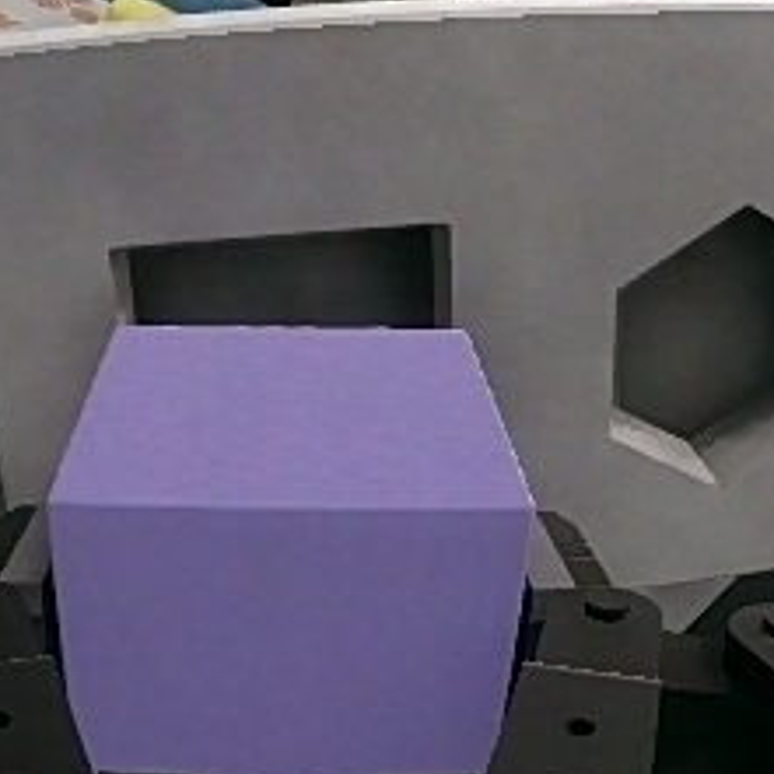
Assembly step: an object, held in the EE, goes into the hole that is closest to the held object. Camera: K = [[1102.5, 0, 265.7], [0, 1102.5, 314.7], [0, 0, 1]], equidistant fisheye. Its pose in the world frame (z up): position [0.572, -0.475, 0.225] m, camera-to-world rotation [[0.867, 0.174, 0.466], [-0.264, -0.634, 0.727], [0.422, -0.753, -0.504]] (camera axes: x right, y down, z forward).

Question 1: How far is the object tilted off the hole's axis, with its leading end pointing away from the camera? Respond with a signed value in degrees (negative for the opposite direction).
-1
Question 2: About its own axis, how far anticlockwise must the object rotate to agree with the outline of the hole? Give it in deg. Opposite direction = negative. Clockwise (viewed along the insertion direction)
5
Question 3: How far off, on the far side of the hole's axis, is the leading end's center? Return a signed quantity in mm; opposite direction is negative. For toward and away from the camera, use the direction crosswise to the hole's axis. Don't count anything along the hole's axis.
10.5
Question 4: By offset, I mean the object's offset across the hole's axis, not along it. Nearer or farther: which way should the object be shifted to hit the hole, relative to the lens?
Nearer
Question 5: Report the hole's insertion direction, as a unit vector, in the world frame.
[0.37, 0.90, -0.23]
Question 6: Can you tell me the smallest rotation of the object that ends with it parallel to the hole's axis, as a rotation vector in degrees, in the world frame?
[-1, 1, 1]
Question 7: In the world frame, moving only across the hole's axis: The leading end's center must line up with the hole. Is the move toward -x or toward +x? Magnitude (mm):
2.9 mm -x
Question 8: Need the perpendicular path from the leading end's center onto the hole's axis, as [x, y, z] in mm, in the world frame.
[-2.9, 3.6, 9.5]
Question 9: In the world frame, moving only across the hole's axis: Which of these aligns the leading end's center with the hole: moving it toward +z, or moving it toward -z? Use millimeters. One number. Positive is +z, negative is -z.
9.5
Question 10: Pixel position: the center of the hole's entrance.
x=290, y=392
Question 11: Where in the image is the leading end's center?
x=288, y=481
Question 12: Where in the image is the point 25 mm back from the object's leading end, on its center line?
x=288, y=573
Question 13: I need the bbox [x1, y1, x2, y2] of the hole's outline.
[107, 222, 454, 543]
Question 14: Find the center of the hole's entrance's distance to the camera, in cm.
17.1 cm
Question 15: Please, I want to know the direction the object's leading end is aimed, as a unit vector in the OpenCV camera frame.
[0.02, -0.35, 0.94]
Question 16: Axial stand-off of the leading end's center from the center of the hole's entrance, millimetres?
9.3 mm
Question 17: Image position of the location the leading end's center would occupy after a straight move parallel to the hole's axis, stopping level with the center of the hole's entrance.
x=286, y=453
